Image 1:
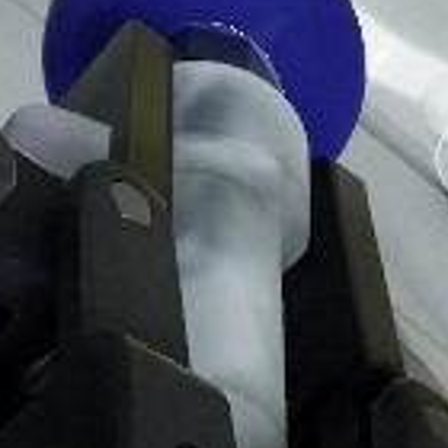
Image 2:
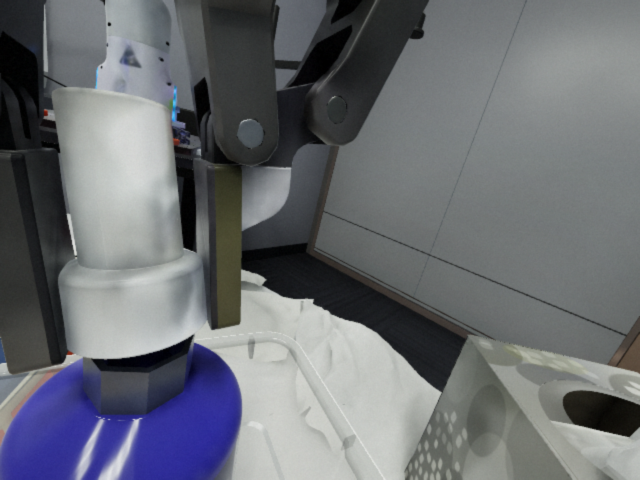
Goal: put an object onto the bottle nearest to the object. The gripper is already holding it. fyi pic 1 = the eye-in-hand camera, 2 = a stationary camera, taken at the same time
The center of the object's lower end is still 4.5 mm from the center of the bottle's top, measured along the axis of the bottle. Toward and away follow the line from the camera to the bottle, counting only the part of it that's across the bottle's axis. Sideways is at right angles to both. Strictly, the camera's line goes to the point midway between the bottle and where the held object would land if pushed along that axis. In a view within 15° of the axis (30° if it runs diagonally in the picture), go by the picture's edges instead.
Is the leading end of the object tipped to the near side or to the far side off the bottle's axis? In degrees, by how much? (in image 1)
12° to the near side
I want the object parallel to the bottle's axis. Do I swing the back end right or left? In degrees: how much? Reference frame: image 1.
1° right
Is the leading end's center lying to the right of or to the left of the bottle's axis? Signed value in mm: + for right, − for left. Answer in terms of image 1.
0.5
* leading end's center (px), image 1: x=204, y=146
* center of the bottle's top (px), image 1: x=201, y=132
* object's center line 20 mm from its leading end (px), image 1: x=195, y=251
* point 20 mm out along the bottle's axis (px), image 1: x=197, y=204
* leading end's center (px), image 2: x=143, y=323
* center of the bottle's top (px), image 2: x=144, y=337
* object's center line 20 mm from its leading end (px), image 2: x=137, y=239
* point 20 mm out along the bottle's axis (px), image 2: x=149, y=262
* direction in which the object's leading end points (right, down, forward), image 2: [-0.05, 0.98, 0.21]
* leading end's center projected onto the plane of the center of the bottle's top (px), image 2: x=143, y=339
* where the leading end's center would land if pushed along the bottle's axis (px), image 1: x=204, y=132
